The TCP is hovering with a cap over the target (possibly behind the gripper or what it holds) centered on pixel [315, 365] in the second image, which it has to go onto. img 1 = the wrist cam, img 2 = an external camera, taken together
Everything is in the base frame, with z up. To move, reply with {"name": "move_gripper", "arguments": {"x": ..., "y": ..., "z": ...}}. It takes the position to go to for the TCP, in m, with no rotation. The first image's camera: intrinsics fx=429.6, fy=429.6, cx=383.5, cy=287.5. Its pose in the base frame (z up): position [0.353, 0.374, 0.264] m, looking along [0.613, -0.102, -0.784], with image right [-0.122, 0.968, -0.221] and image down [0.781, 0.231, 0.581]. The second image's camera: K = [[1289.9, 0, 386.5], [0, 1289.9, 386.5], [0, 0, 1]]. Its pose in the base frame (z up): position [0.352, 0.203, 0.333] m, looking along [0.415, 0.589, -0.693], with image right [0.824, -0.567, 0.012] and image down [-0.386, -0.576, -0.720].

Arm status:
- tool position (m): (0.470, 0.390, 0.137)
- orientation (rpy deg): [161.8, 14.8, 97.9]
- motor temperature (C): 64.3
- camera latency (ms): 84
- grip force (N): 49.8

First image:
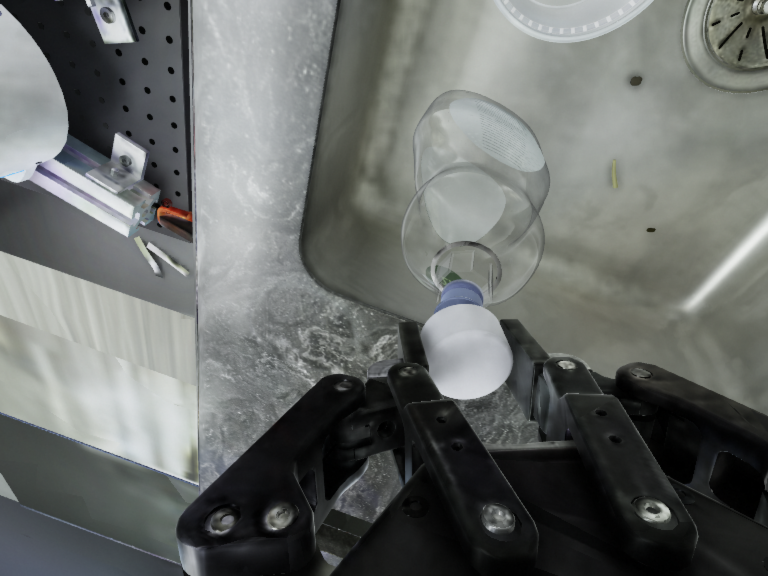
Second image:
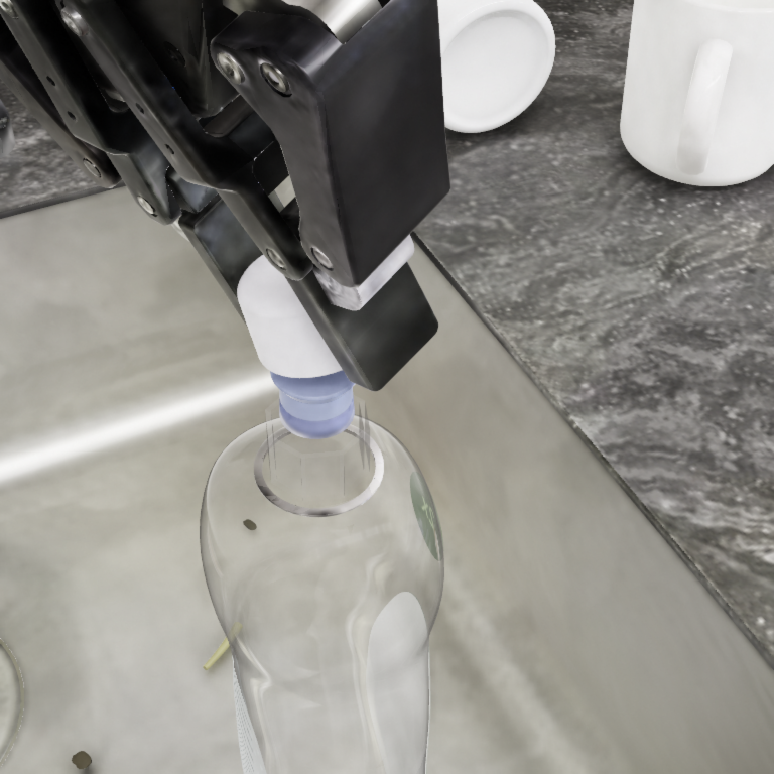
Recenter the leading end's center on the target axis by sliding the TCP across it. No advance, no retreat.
{"name": "move_gripper", "arguments": {"x": 0.466, "y": 0.388, "z": 0.137}}
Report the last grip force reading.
49.8 N
